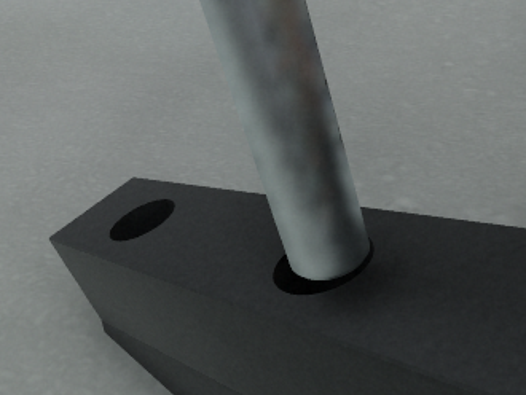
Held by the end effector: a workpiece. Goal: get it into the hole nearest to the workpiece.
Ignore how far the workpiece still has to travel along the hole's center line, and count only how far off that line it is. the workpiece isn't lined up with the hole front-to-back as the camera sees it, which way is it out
forward, toward the camera

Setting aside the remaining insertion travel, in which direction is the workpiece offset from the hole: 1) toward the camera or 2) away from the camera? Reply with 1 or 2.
1

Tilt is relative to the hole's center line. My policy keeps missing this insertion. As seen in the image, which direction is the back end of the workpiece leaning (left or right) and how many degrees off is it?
Right, 3.9 degrees

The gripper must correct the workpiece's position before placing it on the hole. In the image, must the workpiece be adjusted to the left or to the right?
To the left

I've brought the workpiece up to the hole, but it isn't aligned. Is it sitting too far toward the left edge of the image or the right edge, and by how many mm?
The right edge, 1.2 mm

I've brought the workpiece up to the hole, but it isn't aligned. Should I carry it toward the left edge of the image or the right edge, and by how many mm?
The left edge, 1.2 mm
